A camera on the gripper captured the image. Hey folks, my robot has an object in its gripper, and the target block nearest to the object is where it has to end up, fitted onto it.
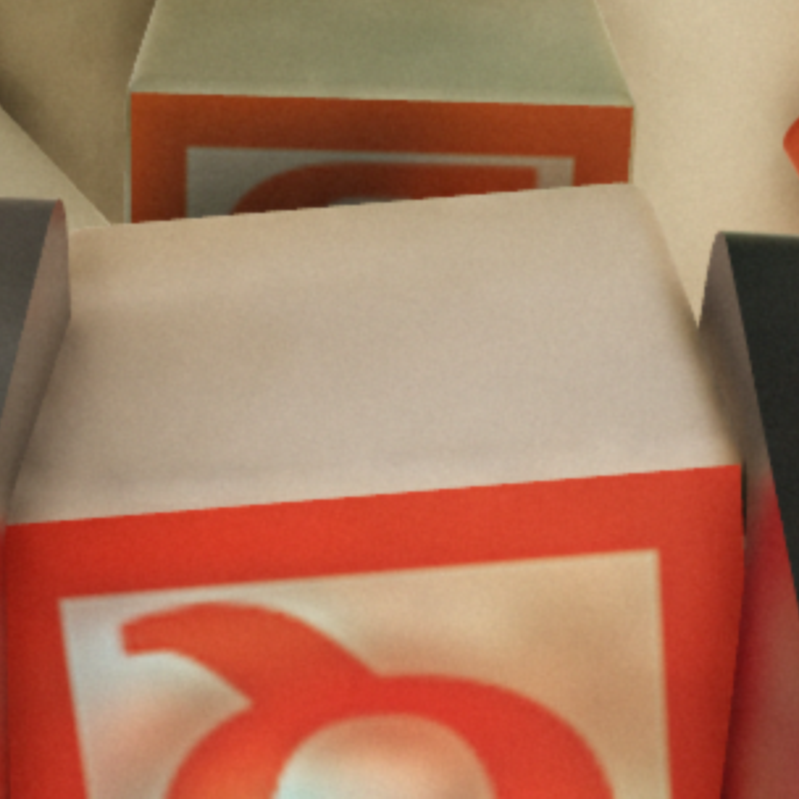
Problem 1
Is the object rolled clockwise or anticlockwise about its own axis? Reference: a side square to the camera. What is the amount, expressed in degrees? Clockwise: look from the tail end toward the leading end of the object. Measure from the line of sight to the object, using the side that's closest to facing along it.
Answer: Anticlockwise, 4°
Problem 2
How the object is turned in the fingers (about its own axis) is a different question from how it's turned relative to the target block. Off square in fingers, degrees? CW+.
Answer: -7°
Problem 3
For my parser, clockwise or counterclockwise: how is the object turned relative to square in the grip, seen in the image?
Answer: counterclockwise
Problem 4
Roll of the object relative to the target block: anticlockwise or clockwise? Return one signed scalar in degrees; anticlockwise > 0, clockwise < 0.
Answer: 7
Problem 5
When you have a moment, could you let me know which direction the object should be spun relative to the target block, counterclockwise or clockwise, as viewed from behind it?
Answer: Clockwise
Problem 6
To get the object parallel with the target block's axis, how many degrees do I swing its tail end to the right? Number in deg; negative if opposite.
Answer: 0
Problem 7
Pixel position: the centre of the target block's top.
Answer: (374, 329)
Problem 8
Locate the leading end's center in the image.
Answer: (378, 468)
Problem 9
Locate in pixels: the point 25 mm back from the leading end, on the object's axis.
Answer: (382, 760)
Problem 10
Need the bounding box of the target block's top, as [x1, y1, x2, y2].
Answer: [121, 83, 643, 557]
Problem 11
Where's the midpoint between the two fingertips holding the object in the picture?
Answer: (377, 373)
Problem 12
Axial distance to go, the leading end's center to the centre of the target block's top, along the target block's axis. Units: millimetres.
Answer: 16.4 mm
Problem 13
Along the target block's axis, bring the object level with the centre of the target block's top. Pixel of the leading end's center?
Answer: (375, 334)
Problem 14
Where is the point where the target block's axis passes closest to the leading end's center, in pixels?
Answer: (377, 462)
